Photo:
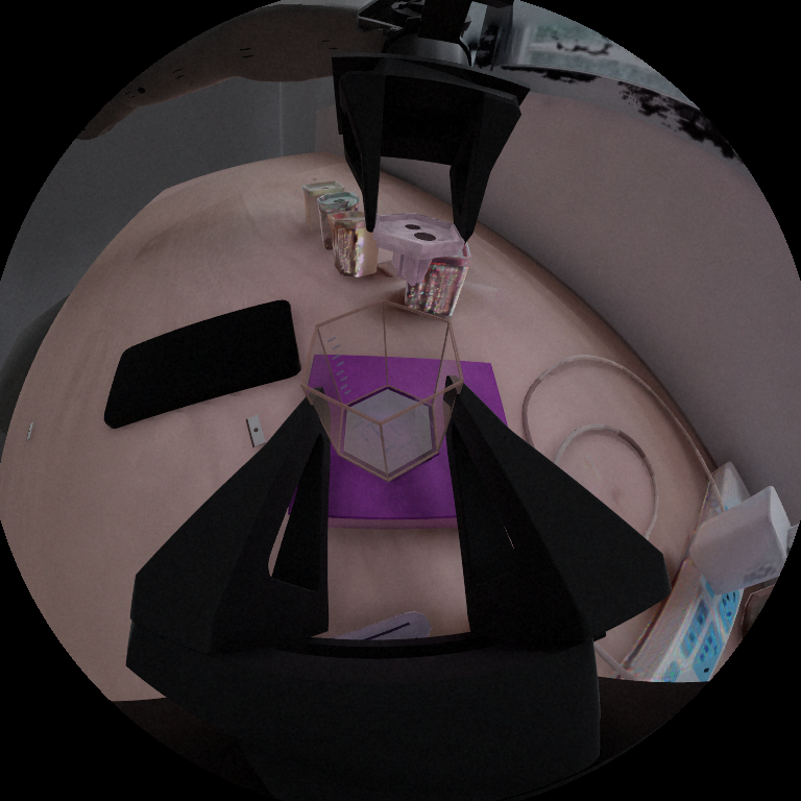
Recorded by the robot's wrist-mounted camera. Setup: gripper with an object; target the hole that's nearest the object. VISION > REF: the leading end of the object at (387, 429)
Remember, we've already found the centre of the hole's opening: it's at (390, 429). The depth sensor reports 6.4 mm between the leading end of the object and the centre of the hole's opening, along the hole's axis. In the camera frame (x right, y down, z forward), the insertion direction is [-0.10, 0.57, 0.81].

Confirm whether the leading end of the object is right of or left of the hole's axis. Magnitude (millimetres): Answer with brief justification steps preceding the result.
Leading end at (387, 429), hole at (390, 429)
Gap along the axis ≈ 6.4 mm
Pushed straight in, it lands at (386, 436)
Its miss has a component of 2.5 px left
Scale that way ≈ 2.41 px/mm
Offset = 2.5 / 2.41 = 1.0 mm
Final answer: Left, 1.0 mm
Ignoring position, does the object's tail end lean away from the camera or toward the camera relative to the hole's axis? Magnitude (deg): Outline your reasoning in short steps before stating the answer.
If it were straight, the object would be seen about 29° from end-on
It's seen about 30° from end-on
Its tail end leans 30 - 29 = 1° away from the camera, so its leading end points toward the camera
Final answer: Away, 1°
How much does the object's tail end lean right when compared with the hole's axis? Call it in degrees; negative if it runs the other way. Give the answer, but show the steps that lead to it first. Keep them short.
Leading end at (387, 429)
30 mm back along its center line: (384, 380)
If it were straight, that would be at (393, 381)
The difference has a component of 9.9 px left
At about 3.25 px/mm, that's 9.9 / 3.25 = 3.0 mm
Its tail end leans asin(3.0 / 30) = 6° that way, so its leading end points right
Final answer: -6
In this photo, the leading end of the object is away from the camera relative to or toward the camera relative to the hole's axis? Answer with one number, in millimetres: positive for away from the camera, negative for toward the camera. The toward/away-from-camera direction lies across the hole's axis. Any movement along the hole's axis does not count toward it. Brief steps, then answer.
Leading end at (387, 429), hole at (390, 429)
Gap along the axis ≈ 6.4 mm
Pushed straight in, it lands at (386, 436)
Its miss has a component of 8.3 px toward the camera
Scale that way ≈ 2.11 px/mm
Offset = 8.3 / 2.11 = 3.9 mm
Final answer: -3.9
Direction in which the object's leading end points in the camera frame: [0.00, 0.58, 0.81]
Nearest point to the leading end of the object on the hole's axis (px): (391, 421)
